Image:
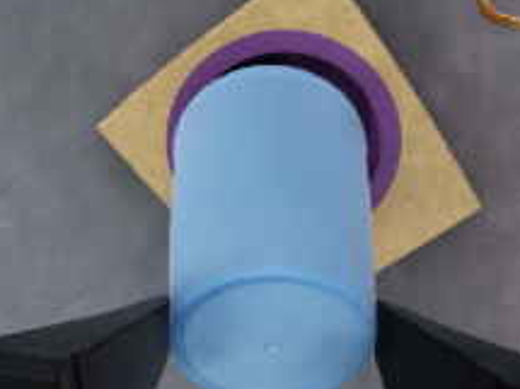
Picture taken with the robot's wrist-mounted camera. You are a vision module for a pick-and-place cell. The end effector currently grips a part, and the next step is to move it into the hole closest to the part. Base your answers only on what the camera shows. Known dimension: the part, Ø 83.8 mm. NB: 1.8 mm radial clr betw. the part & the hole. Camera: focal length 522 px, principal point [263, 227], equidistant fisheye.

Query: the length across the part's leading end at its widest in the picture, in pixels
193

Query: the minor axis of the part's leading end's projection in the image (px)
168

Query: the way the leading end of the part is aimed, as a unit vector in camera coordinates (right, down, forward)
[0.01, -0.59, 0.80]

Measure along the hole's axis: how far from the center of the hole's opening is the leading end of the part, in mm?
Unclear at this size: probably 0 to 16 mm. A closer look would settle it.

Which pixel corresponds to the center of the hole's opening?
[284, 148]

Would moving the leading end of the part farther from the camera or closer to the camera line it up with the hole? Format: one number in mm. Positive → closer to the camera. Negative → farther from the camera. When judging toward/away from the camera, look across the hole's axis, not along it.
0.5

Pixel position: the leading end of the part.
[270, 156]

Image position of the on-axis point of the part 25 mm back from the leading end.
[270, 186]

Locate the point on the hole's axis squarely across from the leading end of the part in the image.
[284, 154]

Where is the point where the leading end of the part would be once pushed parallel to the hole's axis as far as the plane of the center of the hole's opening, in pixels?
[270, 149]

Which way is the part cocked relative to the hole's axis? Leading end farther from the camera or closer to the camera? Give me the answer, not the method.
Closer

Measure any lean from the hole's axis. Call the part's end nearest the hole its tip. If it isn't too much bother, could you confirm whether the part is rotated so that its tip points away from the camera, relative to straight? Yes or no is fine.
No

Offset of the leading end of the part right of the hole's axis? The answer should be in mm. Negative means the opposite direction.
-6.3

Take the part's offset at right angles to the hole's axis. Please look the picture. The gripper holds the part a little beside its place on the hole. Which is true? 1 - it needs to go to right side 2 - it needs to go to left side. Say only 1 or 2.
1

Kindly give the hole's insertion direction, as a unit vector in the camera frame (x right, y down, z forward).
[0.02, -0.48, 0.88]

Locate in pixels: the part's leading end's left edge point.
[174, 159]
